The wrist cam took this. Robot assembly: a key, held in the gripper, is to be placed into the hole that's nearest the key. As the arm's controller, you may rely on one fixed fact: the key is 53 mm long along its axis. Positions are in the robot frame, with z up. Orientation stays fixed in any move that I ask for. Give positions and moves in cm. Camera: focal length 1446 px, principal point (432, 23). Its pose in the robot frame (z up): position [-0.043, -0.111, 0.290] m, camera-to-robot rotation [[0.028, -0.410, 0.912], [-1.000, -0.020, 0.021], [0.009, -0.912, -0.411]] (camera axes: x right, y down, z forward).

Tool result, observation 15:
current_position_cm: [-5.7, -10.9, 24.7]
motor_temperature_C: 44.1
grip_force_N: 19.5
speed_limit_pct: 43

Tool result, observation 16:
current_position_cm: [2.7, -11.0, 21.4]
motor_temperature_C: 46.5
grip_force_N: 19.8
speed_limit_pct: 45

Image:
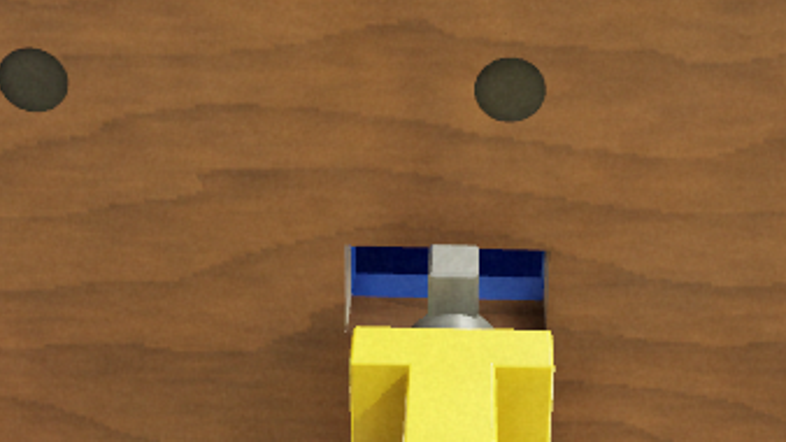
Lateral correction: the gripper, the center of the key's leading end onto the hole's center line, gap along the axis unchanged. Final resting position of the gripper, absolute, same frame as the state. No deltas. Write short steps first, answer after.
Now at [2.7, -11.0, 21.4]
Move by [0.0, 0.1, -0.2]
x: 2.7 + 0.0 = 2.7
y: -11.0 + 0.1 = -10.9
z: 21.4 - 0.2 = 21.2
Answer: [2.7, -10.9, 21.2]
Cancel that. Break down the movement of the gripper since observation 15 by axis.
[8.4, -0.1, -3.3]
